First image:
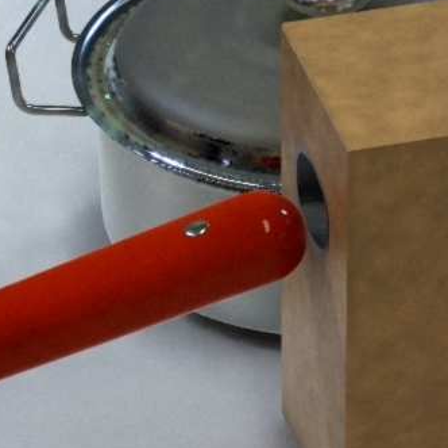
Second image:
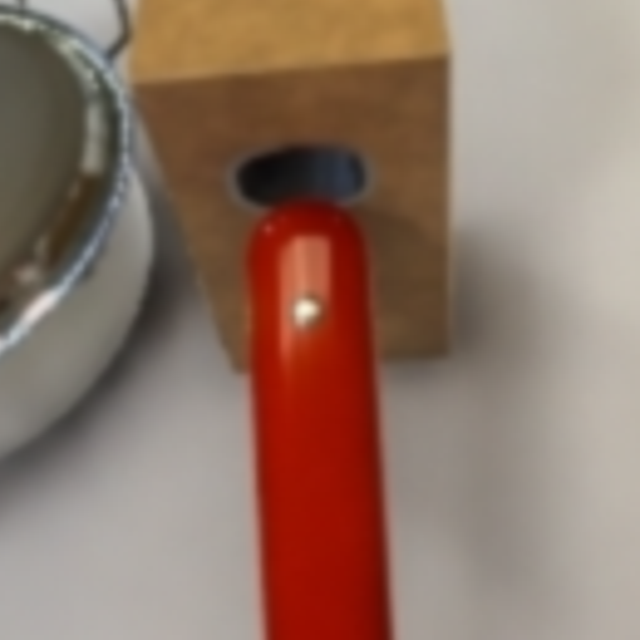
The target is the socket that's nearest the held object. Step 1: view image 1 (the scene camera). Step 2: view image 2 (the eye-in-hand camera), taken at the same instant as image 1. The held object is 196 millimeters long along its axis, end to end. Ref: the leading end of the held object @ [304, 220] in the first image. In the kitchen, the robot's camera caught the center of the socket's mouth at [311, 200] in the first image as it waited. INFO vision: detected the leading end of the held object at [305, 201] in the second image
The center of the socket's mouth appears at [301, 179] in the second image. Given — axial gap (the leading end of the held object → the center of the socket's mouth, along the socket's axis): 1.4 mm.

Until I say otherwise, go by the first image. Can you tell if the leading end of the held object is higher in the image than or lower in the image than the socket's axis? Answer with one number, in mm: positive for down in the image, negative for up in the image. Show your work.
Leading end at [304, 220], socket at [311, 200]
Gap along the axis ≈ 1.4 mm
Pushed straight in, it lands at [311, 218]
Its miss has a component of 18.1 px down in the image
Scale that way ≈ 5.77 px/mm
Offset = 18.1 / 5.77 = 3.1 mm
Answer: +3.1

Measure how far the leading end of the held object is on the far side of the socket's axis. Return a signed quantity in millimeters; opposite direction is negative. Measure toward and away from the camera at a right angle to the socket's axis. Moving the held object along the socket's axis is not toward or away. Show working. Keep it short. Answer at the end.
The first image: leading end at [304, 220], socket at [311, 200]
The second image: leading end at [305, 201], socket at [301, 179]
Let g be the gap along the axis, d the offset away from the first image's camera, and s the offset downward in the first image
s ≈ 3.1 mm
In the first image it looks 1.8 mm out along the axis: 0.97 g + 0.23 d = 1.8
In the second image it looks 0.5 mm across the axis (right is positive): -0.76 d + 0.65 s = 0.5
Solving: g = 1.4 mm, d = 2.0 mm
Answer: +2.0

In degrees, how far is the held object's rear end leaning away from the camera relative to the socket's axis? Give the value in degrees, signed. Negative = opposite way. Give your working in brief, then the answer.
If it were straight, the held object would be seen about 77° from end-on
It's seen about 85° from end-on
Its rear end leans 85 - 77 = 8° away from the camera, so its leading end points towards the camera
Answer: +8
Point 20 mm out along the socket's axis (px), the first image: [200, 217]
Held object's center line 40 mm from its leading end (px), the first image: [89, 302]
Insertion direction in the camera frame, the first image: [0.97, -0.15, 0.17]
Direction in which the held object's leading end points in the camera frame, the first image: [0.93, -0.35, 0.03]
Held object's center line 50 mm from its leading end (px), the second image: [326, 572]
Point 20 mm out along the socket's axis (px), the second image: [303, 299]
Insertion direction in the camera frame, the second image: [-0.05, -0.74, 0.67]
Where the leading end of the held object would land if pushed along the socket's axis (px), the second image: [304, 194]
